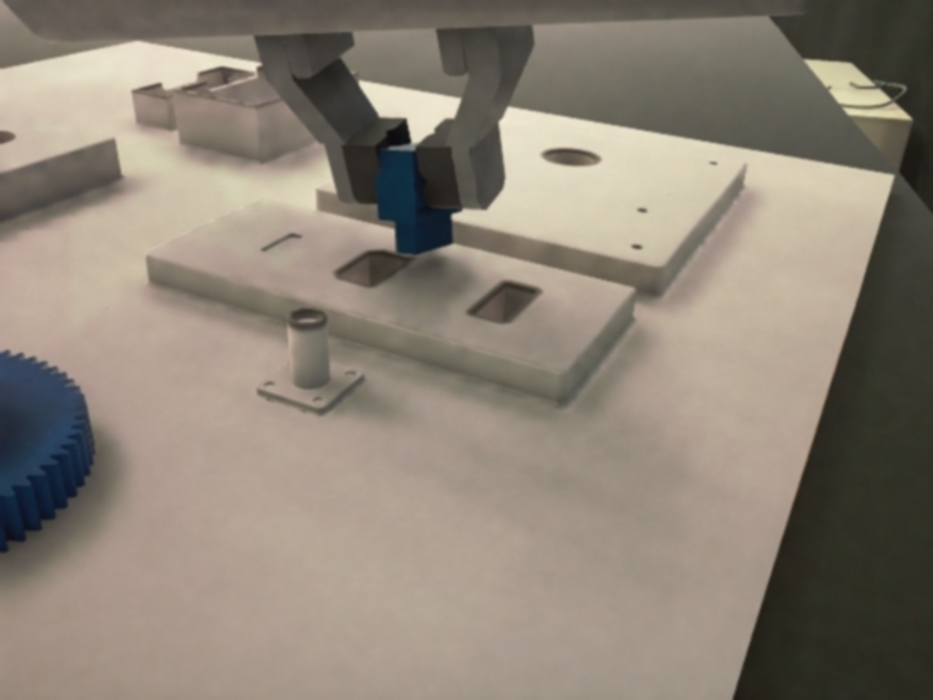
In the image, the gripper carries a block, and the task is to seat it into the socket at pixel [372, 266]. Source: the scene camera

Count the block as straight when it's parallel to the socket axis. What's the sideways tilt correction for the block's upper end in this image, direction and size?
Right, 4°

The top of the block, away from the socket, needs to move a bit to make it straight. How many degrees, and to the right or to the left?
4° to the right

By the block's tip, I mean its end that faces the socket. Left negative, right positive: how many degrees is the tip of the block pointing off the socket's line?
4°

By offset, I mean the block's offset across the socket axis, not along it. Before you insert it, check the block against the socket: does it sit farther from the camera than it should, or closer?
Farther

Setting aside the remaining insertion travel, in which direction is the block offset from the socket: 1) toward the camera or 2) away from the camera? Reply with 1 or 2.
2

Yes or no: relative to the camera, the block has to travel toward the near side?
Yes

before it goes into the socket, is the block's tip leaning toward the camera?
yes

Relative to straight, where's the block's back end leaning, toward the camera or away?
It's leaning away from the camera.

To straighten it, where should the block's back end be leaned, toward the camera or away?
It should be leaned toward the camera.

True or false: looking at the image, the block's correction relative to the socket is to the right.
False

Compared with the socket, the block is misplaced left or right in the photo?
Right
